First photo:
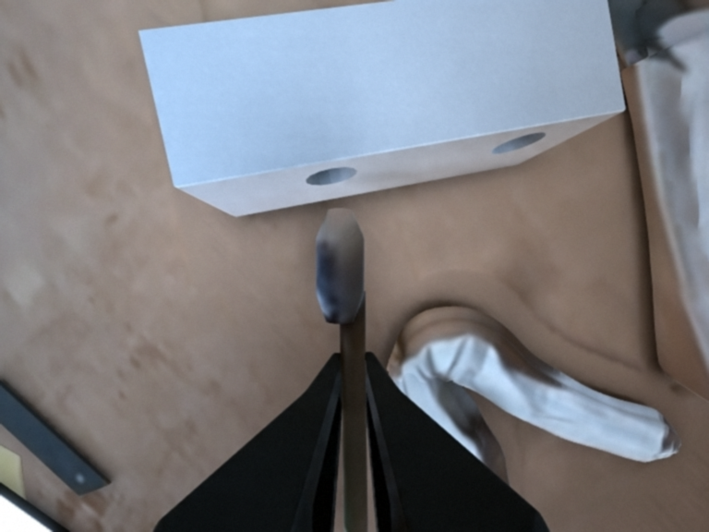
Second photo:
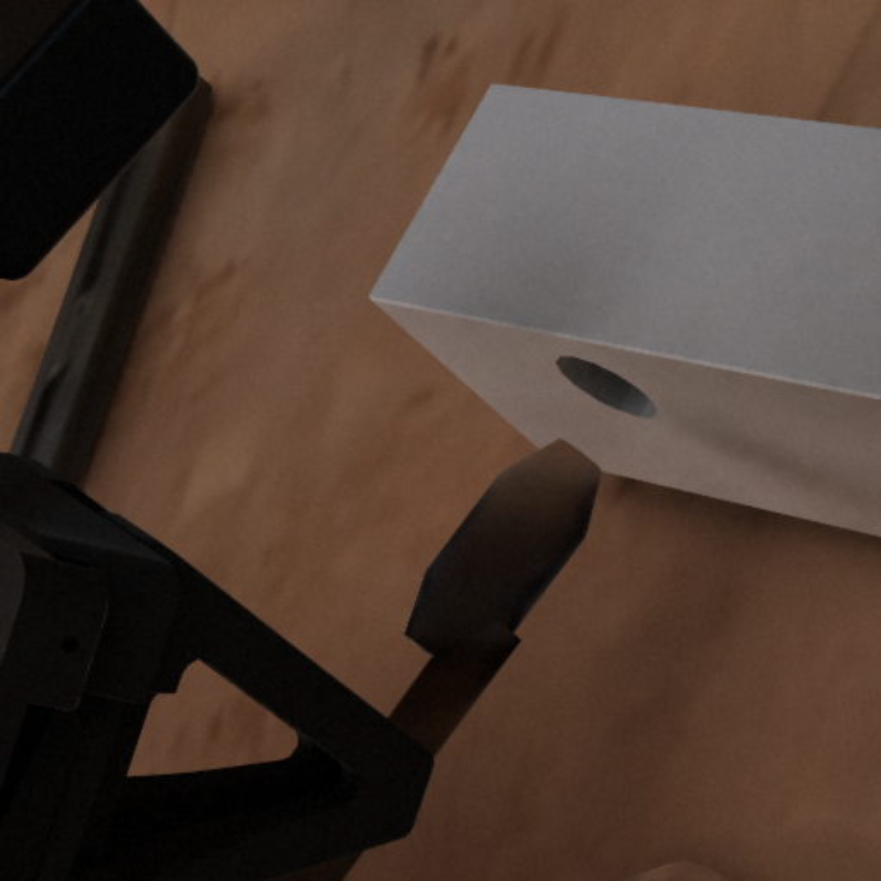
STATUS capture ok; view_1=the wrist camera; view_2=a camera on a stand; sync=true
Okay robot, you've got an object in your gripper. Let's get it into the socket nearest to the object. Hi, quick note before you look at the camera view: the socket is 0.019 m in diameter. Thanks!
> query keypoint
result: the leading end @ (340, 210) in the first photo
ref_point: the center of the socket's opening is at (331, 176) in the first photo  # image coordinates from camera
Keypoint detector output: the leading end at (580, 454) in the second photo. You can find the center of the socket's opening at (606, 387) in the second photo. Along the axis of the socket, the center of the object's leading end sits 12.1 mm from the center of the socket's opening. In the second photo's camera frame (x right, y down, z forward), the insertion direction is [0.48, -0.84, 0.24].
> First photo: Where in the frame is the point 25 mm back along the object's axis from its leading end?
(340, 277)
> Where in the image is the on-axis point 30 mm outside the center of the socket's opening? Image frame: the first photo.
(348, 257)
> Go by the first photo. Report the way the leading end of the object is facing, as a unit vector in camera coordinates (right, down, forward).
[-0.01, -1.00, -0.02]
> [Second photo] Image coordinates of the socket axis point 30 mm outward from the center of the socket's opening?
(521, 541)
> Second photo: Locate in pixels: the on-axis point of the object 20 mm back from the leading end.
(508, 551)
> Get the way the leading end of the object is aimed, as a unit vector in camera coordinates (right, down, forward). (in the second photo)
[0.59, -0.80, 0.09]
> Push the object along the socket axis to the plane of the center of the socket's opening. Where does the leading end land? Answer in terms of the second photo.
(614, 392)
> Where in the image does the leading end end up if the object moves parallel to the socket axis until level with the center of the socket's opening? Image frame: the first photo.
(333, 177)
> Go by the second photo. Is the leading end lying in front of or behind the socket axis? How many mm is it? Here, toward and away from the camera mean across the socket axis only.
0.5 mm behind
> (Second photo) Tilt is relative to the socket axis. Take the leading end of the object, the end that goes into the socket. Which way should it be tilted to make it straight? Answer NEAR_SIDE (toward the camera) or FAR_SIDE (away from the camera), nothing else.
FAR_SIDE
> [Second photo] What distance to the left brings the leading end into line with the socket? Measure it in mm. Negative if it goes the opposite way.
1.5
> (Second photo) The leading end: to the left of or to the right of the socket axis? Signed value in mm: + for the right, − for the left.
1.5
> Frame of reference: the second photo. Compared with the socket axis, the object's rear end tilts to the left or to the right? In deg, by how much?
7.4° left
